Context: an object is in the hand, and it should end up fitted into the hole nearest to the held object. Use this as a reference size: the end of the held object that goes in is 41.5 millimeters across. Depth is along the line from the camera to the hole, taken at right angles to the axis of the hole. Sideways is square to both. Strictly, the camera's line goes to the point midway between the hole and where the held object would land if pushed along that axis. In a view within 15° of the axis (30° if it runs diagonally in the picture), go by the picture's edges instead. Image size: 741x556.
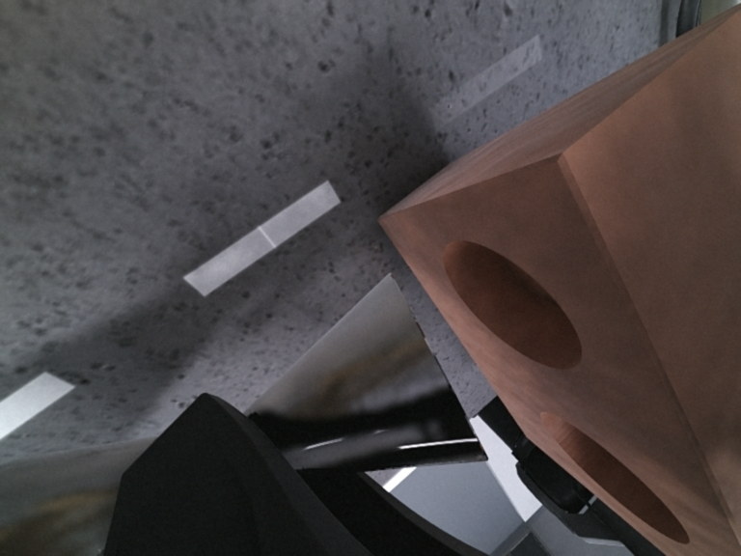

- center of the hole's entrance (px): [499, 304]
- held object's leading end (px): [434, 355]
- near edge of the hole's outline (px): [531, 277]
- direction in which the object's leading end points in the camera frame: [0.88, -0.46, -0.07]
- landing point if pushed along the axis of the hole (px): [513, 287]

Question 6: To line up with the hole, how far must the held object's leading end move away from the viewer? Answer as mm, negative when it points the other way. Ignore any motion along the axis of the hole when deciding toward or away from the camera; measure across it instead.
13.0

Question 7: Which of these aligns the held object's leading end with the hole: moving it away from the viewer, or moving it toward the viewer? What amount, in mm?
away, 13.0 mm

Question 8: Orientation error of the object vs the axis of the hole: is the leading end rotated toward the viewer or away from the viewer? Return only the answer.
toward
